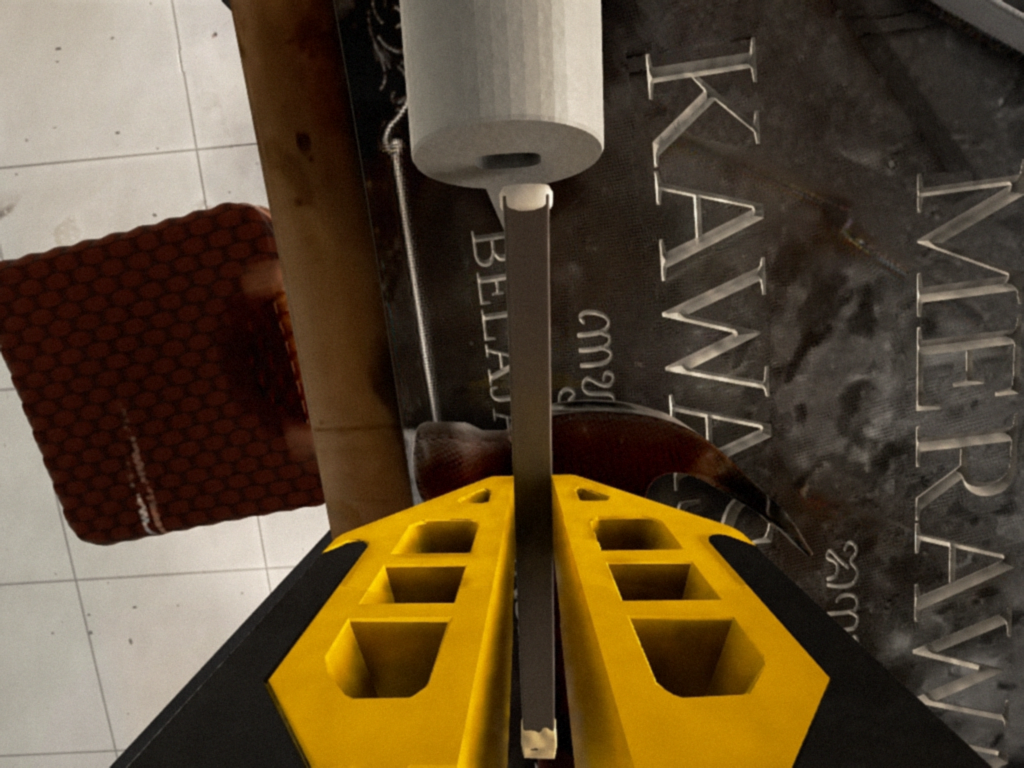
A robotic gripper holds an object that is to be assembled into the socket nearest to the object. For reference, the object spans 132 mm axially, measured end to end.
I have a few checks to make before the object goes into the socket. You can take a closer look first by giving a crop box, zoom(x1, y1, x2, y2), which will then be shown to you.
zoom(410, 80, 720, 390)
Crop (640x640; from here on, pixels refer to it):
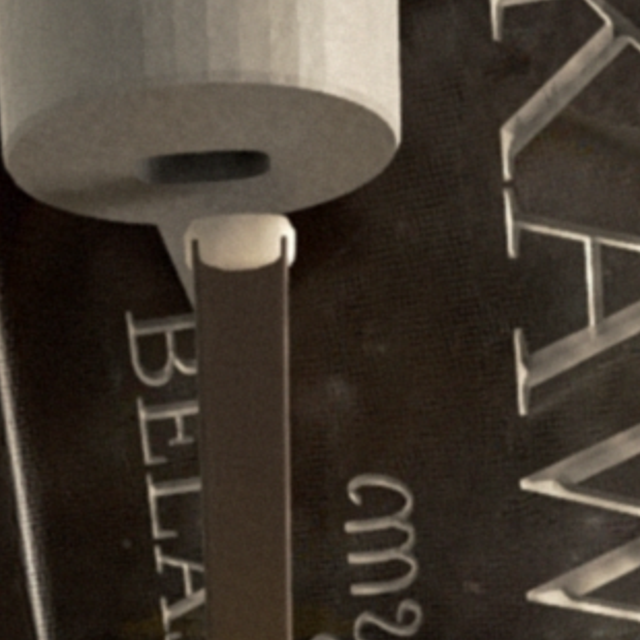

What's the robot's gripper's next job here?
Swing the object's tail end 6° nearer to the camera, pivoting on its leading end. Move the object 2.9 mm to the left and 1.6 mm nearer to the camera. Then push it straight in.
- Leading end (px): [238, 217]
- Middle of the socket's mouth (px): [202, 167]
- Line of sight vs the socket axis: 72°
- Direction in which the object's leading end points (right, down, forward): [-0.03, -0.97, -0.24]
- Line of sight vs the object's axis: 80°

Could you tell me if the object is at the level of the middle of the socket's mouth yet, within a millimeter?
No
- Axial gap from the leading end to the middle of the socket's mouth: 3.6 mm
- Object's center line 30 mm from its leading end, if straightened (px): [254, 567]
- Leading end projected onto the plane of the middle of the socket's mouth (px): [236, 172]
